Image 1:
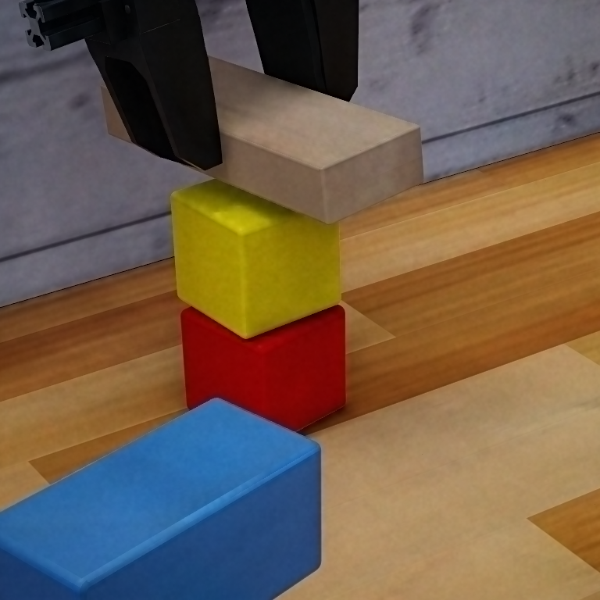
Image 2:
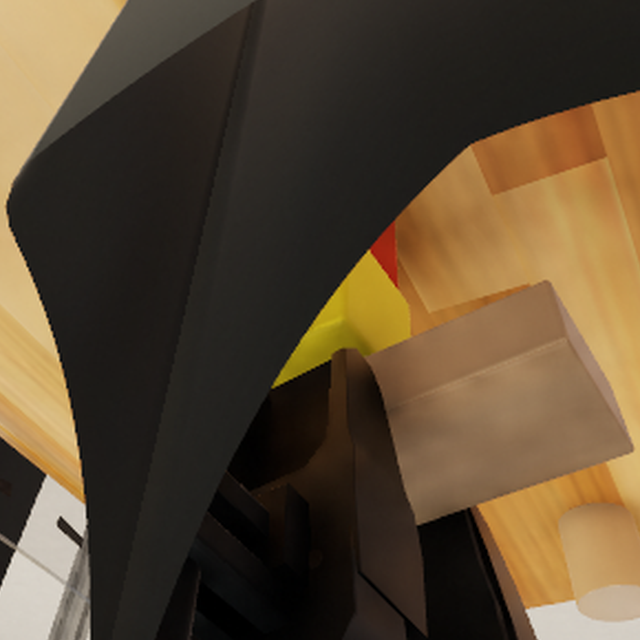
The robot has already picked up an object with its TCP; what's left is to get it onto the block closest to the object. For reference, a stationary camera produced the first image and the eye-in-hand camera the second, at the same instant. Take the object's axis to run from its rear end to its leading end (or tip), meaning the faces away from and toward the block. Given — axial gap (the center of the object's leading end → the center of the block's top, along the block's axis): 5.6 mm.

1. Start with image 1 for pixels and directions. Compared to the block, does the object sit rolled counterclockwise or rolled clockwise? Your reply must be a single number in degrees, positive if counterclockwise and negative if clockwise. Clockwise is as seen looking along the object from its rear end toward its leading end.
+1
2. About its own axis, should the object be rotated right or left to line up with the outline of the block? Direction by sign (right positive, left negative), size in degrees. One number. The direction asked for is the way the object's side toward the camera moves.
-1
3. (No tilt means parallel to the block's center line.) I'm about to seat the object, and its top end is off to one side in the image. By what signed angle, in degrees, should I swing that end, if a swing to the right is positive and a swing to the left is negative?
5°
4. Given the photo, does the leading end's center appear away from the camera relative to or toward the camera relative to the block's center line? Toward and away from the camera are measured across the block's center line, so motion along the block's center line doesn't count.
Away
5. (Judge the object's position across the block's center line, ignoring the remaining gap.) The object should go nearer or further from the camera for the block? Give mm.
Nearer, 8.6 mm.
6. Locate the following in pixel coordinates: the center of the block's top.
[253, 193]
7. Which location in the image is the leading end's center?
[257, 157]
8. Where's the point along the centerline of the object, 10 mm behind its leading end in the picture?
[252, 119]
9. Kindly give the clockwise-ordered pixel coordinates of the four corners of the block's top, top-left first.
[166, 191], [266, 158], [342, 195], [240, 231]
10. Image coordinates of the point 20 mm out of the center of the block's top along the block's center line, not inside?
[249, 115]
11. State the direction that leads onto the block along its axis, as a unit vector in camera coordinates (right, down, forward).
[0.03, 0.89, 0.46]
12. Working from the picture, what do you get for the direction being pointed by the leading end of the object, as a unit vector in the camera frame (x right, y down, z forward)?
[0.12, 0.88, 0.45]
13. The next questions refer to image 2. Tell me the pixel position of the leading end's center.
[358, 422]
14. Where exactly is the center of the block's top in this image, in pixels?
[315, 390]
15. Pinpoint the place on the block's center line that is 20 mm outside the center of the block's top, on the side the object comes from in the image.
[309, 485]
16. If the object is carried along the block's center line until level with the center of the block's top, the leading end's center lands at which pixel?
[358, 397]
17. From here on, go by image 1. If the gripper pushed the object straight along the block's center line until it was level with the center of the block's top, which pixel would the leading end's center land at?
[258, 178]
